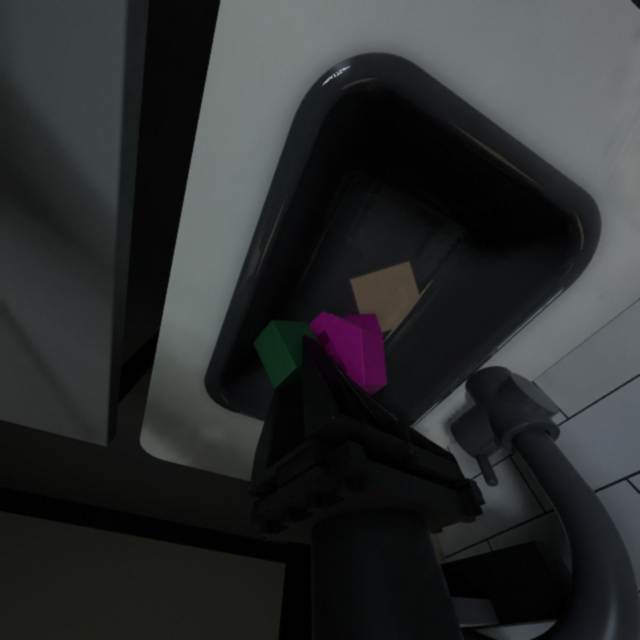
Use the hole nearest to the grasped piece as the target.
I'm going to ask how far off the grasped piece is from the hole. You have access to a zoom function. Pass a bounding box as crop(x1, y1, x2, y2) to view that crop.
crop(250, 280, 390, 420)
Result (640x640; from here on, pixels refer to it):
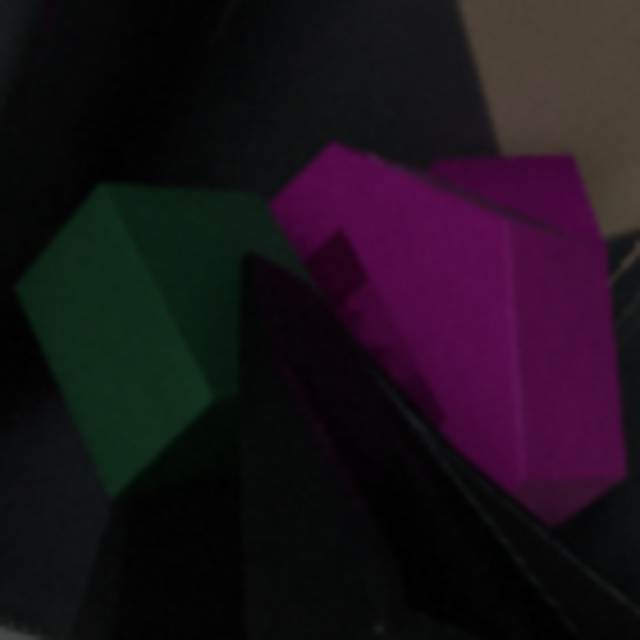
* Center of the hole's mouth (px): (337, 364)
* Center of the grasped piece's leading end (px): (267, 326)
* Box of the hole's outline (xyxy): [243, 226, 447, 509]
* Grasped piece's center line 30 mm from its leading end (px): (136, 336)
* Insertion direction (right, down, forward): [0.62, 0.18, 0.76]
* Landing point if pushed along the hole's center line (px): (292, 329)

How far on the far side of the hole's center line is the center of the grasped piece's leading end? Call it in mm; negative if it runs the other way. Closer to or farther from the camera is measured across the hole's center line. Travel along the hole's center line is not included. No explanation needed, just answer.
10.7

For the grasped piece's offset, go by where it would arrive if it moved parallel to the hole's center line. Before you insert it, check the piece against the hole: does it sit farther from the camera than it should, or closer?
Farther

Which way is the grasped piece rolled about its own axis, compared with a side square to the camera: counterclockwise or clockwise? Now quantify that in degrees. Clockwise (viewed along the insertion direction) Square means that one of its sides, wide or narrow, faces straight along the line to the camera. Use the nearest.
Counterclockwise, 32°

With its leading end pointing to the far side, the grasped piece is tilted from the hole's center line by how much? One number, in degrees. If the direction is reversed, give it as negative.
1

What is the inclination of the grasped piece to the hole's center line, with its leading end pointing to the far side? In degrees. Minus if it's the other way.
1

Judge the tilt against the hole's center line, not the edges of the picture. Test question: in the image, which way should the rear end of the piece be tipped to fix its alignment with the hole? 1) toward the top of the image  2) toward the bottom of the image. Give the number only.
1

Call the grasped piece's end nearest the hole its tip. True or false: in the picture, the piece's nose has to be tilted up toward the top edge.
False

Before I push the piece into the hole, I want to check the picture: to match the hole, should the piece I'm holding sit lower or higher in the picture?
lower

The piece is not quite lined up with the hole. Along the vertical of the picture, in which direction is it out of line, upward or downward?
Upward
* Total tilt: 7°
